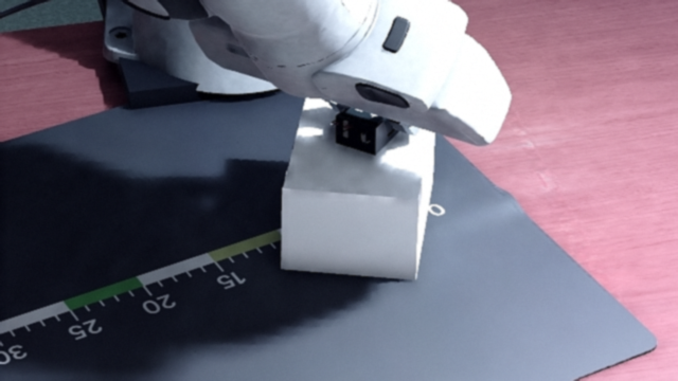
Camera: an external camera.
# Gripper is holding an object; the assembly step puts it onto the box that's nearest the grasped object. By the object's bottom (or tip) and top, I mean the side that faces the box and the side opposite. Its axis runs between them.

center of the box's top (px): (360, 144)
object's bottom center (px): (376, 128)
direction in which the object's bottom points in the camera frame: [0.00, 0.82, 0.57]
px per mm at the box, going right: 1.6
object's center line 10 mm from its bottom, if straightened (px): (376, 115)
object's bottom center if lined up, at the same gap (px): (360, 142)

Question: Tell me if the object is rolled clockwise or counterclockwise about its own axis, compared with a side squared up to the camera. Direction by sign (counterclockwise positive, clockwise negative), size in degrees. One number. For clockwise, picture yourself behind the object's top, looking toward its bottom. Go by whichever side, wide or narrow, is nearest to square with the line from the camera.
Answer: -29

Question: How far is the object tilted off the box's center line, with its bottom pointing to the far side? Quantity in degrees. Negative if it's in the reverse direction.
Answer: -1

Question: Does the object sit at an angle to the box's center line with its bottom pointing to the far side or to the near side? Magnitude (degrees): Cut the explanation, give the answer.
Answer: near side, 1°

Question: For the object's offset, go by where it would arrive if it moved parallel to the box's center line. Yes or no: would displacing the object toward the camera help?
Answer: Yes

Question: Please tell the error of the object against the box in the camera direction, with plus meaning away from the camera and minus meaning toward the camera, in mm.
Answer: +15.9 mm
